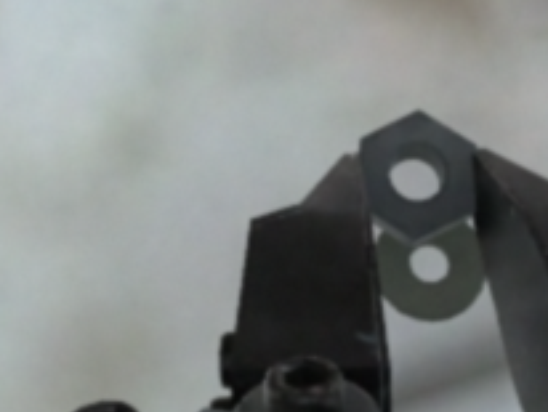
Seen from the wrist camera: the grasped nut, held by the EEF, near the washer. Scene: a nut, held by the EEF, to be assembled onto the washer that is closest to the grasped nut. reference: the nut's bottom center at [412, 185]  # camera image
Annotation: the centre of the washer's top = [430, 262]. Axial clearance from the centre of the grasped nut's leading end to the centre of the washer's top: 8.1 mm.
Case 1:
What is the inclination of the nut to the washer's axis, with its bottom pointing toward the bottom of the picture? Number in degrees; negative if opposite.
-4
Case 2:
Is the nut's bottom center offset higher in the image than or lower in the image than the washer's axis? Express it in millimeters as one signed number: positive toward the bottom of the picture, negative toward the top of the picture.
-8.8
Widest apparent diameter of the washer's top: 117 px
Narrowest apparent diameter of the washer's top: 111 px
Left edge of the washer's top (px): [372, 262]
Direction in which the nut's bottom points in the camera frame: [0.06, 0.30, 0.95]
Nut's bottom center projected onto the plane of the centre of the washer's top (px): [408, 201]
